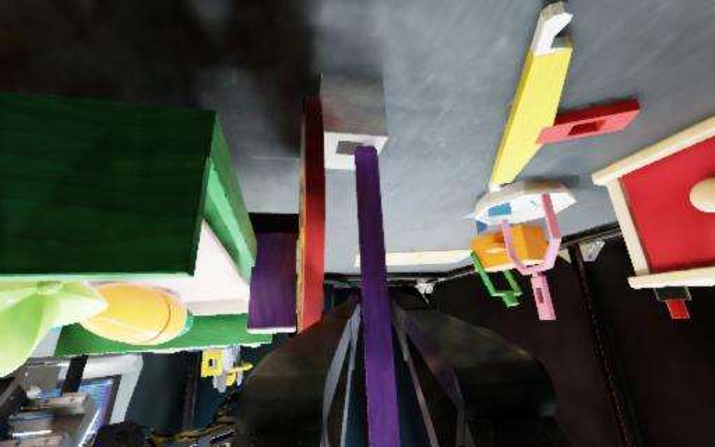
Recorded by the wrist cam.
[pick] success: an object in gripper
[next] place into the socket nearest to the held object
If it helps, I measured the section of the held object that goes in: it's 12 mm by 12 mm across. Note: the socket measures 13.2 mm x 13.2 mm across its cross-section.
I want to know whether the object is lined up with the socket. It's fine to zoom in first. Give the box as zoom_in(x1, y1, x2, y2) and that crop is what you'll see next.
zoom_in(310, 80, 450, 220)
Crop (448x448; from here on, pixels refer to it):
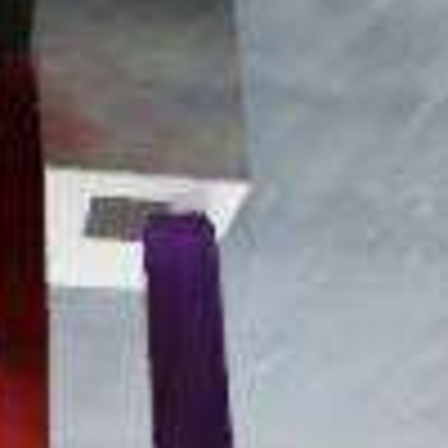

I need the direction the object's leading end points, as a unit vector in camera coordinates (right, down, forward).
[-0.05, -0.96, 0.26]

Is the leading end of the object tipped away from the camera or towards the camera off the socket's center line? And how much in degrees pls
2° towards

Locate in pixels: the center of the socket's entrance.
[125, 220]

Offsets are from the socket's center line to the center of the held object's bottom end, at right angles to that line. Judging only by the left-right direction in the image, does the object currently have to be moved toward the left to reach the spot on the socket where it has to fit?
Yes

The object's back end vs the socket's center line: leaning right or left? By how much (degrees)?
0°

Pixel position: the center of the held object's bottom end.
[177, 225]

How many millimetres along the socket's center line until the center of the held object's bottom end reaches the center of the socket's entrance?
0.5 mm

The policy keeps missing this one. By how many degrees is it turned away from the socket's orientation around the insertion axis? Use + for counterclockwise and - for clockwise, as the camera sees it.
14°

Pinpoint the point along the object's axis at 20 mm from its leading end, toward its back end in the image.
[185, 337]

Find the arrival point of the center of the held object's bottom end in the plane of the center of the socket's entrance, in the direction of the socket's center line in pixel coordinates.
[177, 222]
